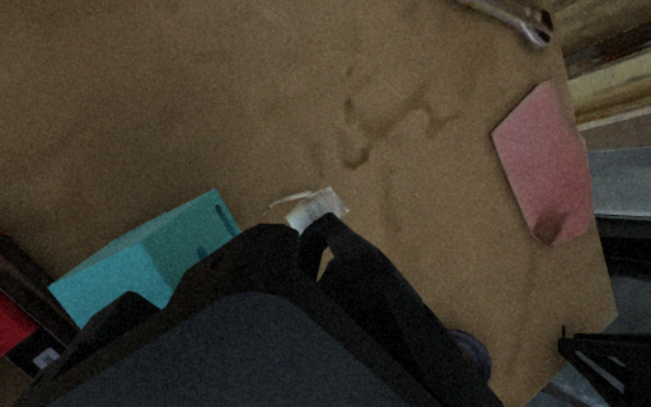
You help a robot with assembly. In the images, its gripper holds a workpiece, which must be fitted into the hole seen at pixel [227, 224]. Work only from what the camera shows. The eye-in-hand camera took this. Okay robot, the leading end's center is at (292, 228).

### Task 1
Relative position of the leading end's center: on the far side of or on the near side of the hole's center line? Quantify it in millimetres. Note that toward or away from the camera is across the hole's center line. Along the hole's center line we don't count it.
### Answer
9 mm to the near side
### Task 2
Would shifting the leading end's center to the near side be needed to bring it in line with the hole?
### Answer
No
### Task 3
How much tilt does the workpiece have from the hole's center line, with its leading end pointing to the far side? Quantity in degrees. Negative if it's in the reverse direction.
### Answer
-2
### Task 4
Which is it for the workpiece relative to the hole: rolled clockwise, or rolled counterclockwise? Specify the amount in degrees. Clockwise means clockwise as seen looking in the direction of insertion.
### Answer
3 degrees counterclockwise
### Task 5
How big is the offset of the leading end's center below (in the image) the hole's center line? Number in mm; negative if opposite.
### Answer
15
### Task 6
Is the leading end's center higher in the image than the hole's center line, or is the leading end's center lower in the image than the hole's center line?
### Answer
Lower
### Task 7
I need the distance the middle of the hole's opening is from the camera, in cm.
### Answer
16.8 cm
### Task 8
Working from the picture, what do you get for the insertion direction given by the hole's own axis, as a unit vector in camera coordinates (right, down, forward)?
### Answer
[-0.90, 0.44, 0.05]
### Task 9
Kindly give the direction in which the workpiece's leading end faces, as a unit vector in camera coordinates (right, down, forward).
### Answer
[-0.85, 0.52, 0.01]
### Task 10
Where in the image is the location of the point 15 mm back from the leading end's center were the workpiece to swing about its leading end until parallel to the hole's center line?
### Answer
(321, 214)
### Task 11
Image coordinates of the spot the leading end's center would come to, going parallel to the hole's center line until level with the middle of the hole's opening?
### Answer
(235, 256)
